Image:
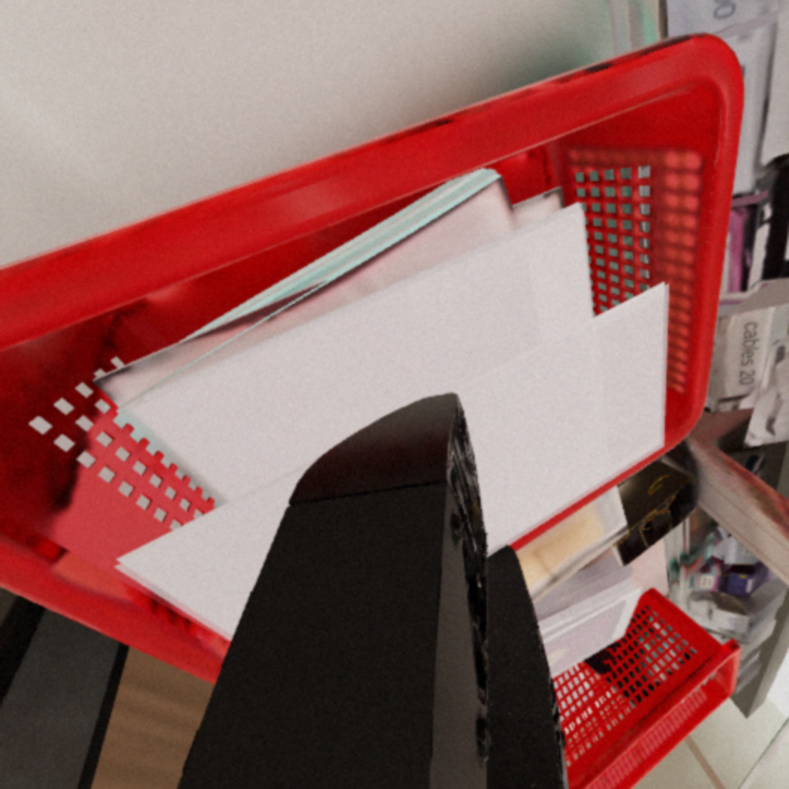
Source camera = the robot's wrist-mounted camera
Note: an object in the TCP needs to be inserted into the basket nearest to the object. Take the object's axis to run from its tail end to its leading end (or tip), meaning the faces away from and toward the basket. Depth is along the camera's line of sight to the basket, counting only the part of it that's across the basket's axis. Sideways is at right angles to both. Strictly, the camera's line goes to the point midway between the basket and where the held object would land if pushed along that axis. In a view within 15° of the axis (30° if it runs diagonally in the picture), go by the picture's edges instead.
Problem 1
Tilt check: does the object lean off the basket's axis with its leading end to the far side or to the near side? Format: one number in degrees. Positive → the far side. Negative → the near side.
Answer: 0
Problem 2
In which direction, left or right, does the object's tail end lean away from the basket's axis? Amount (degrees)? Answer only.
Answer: 0°
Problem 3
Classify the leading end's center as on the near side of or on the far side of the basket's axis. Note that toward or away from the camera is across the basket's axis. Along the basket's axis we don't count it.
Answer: far side
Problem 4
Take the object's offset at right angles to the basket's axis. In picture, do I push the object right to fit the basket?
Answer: Yes
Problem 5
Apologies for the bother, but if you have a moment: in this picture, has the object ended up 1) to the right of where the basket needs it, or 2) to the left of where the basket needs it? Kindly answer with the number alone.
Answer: 2
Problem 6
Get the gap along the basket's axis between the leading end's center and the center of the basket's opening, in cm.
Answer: 0.87 cm
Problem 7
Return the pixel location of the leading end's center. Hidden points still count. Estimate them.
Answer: (475, 482)
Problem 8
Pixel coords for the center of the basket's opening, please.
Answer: (471, 425)
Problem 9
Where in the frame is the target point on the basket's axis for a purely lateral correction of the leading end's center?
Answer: (482, 441)
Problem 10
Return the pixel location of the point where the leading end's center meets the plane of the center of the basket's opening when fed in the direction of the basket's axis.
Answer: (465, 465)
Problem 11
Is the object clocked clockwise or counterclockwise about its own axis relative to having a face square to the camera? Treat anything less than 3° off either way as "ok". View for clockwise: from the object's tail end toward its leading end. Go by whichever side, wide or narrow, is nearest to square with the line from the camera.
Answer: clockwise
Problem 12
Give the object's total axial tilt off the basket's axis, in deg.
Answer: 1°
